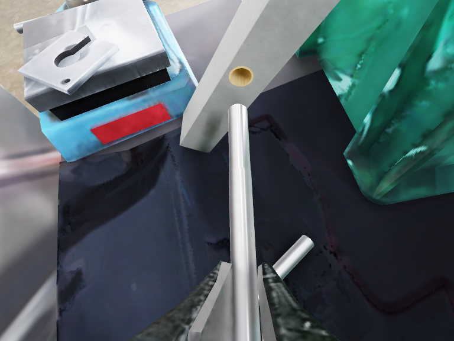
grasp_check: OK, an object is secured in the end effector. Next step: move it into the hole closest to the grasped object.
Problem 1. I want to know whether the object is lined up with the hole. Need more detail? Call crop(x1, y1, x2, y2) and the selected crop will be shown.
crop(150, 10, 310, 170)
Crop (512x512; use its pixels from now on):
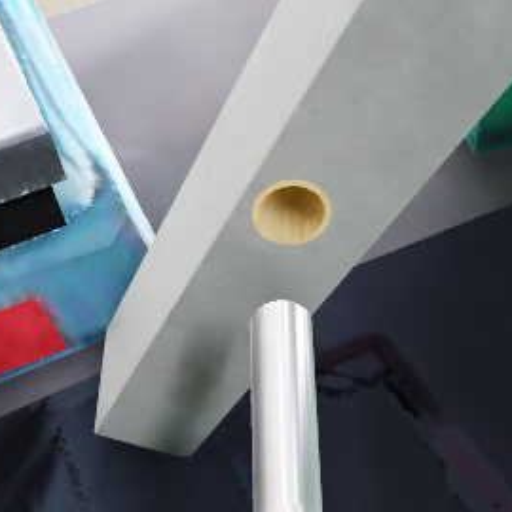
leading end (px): (280, 316)
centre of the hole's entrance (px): (291, 213)
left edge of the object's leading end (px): (249, 318)
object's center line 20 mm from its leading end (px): (284, 426)
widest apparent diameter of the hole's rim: 66 px
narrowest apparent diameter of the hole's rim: 53 px
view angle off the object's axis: 54°
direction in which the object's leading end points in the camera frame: [-0.01, -0.93, 0.37]
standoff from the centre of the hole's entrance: 22 mm
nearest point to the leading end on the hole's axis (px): (294, 308)
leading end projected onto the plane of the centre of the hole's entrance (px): (278, 222)
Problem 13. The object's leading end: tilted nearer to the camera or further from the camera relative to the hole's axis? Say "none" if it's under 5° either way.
nearer
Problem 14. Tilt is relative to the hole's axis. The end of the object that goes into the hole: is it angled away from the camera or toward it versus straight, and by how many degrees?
Toward the camera, 6°
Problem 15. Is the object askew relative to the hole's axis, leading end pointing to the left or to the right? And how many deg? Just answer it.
1° left
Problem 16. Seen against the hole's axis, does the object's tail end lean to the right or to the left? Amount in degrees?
1° right
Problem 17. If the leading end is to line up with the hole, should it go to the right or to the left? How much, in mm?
2 mm right
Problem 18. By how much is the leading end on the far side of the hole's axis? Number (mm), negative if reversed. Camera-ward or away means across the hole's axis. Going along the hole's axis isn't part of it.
2
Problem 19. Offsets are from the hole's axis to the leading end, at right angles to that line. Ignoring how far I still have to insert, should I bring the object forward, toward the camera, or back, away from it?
I should bring it forward.
